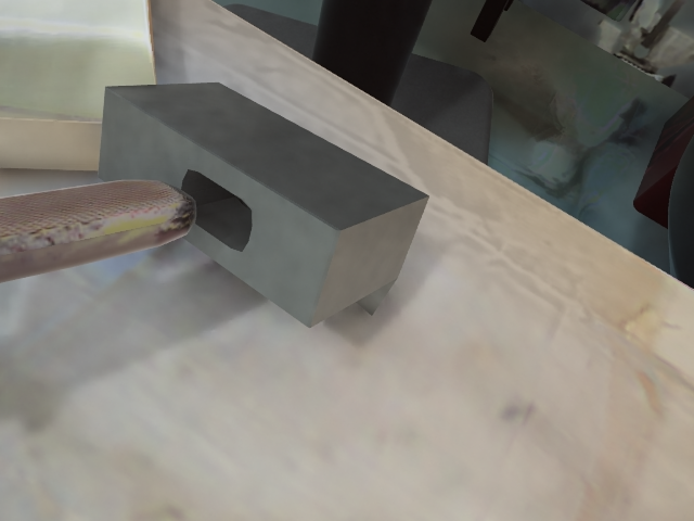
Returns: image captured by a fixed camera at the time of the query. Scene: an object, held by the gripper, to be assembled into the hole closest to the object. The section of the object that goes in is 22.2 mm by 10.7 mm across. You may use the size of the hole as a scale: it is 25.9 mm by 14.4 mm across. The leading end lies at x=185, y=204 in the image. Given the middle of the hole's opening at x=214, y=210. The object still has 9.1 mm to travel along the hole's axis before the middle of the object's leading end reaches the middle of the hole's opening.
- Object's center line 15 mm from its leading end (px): x=125, y=214
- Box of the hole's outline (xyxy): [180, 170, 251, 250]
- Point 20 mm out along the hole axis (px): x=150, y=227
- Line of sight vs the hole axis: 49°
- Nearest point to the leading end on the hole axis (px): x=187, y=217
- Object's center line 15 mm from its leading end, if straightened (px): x=132, y=217
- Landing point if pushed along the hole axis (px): x=213, y=197
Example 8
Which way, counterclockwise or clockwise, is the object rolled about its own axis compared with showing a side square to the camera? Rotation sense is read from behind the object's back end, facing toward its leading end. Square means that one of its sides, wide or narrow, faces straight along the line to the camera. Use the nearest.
Clockwise
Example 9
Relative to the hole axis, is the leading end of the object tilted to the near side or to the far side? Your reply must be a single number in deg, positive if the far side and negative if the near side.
-12
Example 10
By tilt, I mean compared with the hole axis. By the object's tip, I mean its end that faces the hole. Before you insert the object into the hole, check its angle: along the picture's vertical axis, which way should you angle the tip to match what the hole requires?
Up
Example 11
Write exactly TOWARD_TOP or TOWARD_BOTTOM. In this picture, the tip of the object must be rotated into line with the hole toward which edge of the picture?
TOWARD_TOP
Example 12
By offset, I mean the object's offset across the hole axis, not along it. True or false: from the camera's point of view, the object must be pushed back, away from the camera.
True
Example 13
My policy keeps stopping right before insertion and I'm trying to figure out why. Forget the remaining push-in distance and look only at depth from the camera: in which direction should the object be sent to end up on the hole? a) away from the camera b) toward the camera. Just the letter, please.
a
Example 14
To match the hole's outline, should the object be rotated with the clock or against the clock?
with
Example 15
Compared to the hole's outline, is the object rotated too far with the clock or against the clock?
against
